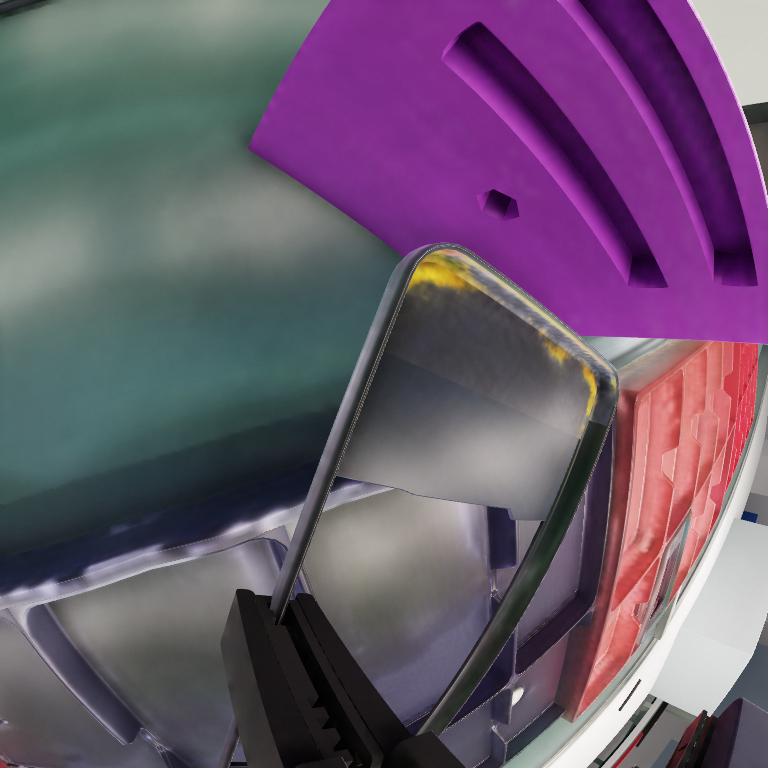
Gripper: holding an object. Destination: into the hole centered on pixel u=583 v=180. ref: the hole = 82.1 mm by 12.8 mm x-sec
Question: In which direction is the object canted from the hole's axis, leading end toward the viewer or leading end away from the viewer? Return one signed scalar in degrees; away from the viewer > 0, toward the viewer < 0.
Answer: -10
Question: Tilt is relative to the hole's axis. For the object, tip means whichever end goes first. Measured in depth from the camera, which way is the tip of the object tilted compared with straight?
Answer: Toward the camera
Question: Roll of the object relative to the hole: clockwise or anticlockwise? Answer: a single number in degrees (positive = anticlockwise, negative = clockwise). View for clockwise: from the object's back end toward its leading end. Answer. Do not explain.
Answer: 0
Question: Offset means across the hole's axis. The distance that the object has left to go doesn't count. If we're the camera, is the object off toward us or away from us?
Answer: away from us
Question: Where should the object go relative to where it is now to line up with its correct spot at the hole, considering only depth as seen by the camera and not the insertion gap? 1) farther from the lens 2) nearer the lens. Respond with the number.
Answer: 2
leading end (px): [548, 317]
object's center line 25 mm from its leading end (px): [511, 423]
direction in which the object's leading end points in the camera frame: [0.36, -0.93, -0.01]
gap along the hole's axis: 0.0283 m
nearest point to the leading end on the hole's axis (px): [557, 280]
